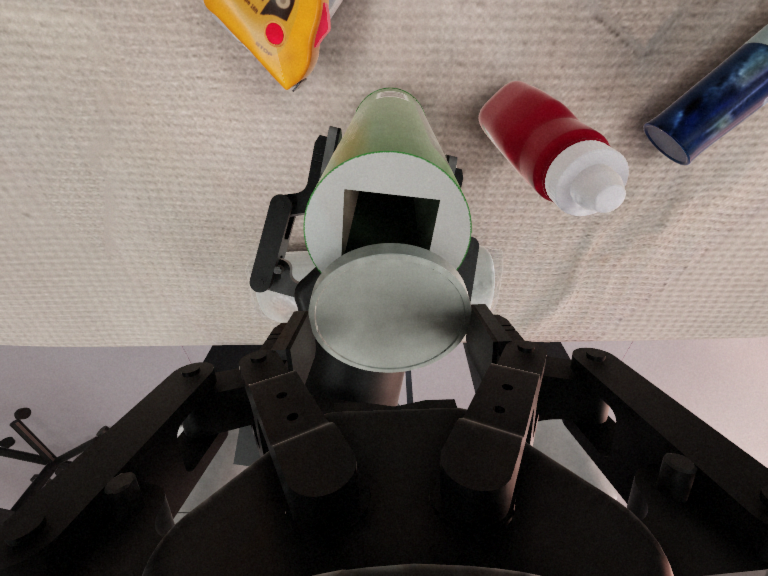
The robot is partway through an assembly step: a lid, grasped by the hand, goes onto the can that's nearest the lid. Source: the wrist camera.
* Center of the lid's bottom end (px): [389, 309]
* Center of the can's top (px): [387, 238]
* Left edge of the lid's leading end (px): [311, 310]
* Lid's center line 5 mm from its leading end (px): [389, 317]
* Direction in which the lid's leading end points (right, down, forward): [0.00, -0.63, 0.78]
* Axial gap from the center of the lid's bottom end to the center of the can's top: 3 mm
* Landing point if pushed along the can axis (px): [389, 305]
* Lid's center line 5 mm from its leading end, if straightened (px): [389, 316]

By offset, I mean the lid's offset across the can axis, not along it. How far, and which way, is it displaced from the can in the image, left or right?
1 mm right

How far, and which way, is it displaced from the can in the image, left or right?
1 mm right

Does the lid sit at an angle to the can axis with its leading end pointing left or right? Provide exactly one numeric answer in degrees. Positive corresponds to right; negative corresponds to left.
-1

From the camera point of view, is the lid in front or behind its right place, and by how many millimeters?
Behind, 34 mm

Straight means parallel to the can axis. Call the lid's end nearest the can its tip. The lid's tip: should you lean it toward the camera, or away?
away

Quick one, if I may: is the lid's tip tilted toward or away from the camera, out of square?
Toward
